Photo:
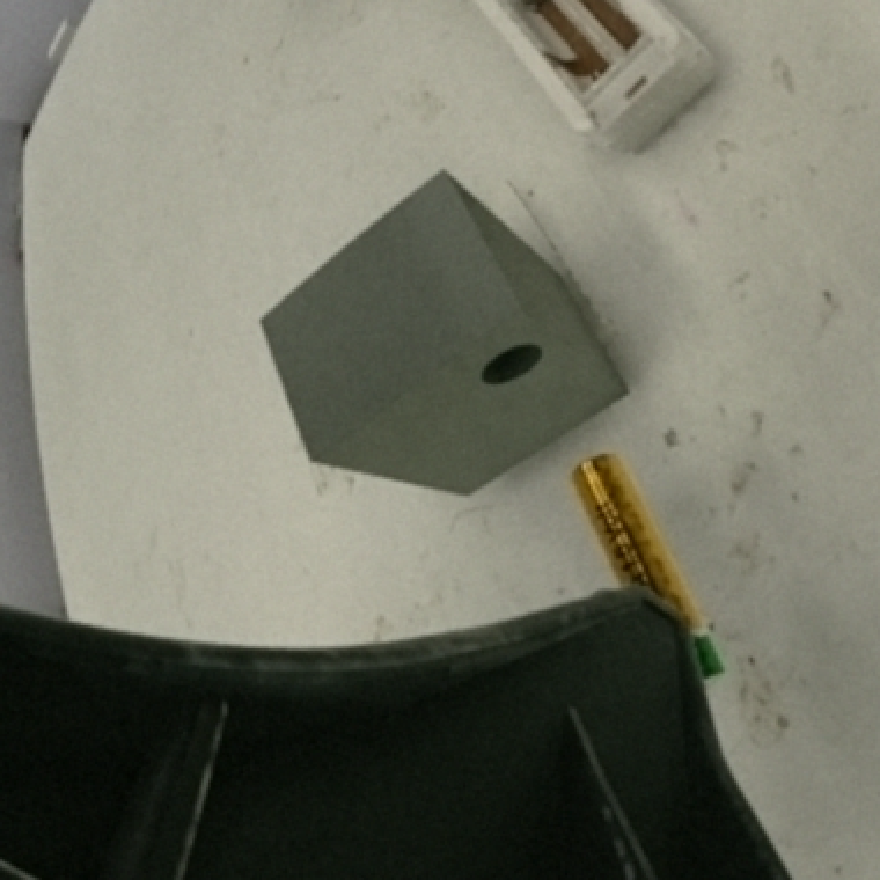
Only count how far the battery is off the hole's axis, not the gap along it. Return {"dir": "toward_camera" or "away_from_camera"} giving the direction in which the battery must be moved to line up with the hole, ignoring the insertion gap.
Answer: {"dir": "away_from_camera"}

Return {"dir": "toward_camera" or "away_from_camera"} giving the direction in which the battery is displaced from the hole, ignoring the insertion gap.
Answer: {"dir": "toward_camera"}

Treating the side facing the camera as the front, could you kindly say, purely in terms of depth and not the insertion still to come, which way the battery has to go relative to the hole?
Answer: Toward the back

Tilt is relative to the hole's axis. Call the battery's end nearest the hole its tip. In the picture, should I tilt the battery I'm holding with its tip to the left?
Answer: Yes

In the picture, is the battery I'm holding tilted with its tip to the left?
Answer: No

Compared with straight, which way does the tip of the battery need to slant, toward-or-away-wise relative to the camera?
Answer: Toward the camera

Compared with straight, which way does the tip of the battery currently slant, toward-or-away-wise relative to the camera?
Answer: Away from the camera

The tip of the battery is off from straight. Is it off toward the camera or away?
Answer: away

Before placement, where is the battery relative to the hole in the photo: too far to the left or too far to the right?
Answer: It's too far to the right.
